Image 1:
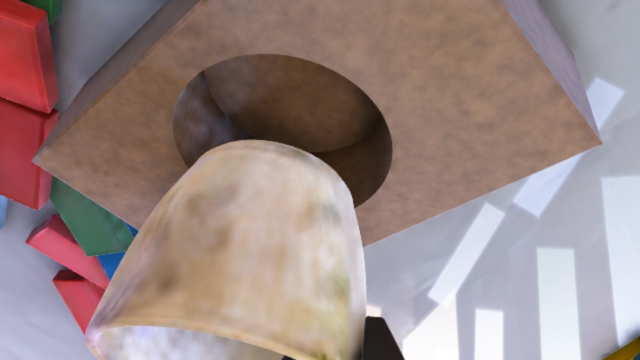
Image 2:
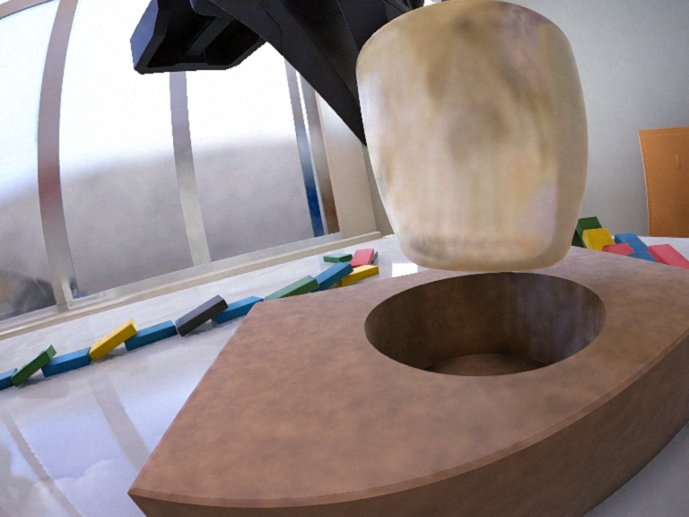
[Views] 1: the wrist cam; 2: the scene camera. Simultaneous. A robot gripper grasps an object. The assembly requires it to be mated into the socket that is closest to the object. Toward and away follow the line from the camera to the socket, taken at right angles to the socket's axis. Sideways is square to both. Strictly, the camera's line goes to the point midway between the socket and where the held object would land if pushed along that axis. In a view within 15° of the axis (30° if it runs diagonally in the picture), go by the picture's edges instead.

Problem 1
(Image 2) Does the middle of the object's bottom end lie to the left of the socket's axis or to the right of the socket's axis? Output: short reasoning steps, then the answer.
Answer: Leading end at [485, 264], socket at [484, 306]
Gap along the axis ≈ 9.4 mm
Pushed straight in, it lands at [487, 301]
Its miss has a component of 2.8 px to the right
Scale that way ≈ 4.0 px/mm
Offset = 2.8 / 4.0 = 0.7 mm
=> Right
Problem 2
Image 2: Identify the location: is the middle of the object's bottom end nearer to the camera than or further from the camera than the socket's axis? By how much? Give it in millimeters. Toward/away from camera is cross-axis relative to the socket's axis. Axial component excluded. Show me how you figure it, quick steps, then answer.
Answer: Image 2: leading end at [485, 264], socket at [484, 306]
Image 1: leading end at [275, 182], socket at [281, 148]
Let g be the gap along the axis, d the offset away from image 2's camera, and s the offset to the right in image 2
s ≈ 0.7 mm
In image 2 it looks 9.9 mm out along the axis: 0.93 g + 0.37 d = 9.9
In image 1 it looks 0.8 mm across the axis (right is positive): 0.45 d - 0.89 s = 0.8
Solving: g = 9.4 mm, d = 3.2 mm
=> Further, 3.2 mm
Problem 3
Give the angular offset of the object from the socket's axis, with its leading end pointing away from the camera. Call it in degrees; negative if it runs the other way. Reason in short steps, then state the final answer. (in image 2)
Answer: Leading end at [485, 264]
50 mm back along its center line: [466, 70]
If it were straight, that would be at [447, 61]
The difference has a component of 10.0 px further from the camera
At about 1.5 px/mm, that's 10.0 / 1.5 = 6.7 mm
Its rear end leans asin(6.7 / 50) = 8° that way, so its leading end points nearer to the camera
=> -8
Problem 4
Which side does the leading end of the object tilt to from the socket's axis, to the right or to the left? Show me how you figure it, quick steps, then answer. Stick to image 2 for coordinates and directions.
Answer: Leading end at [485, 264]
50 mm back along its center line: [466, 70]
If it were straight, that would be at [447, 61]
The difference has a component of 15.9 px to the right
At about 3.86 px/mm, that's 15.9 / 3.86 = 4.1 mm
Its rear end leans asin(4.1 / 50) = 5° that way, so its leading end points to the left
=> Left
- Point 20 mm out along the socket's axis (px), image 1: [266, 204]
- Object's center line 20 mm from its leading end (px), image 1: [257, 250]
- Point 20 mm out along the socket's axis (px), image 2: [478, 221]
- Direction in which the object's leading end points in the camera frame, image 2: [0.04, 1.00, 0.08]
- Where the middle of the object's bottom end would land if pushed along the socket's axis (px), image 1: [282, 157]
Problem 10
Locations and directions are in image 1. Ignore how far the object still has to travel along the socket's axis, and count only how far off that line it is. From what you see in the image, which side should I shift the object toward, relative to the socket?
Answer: The left
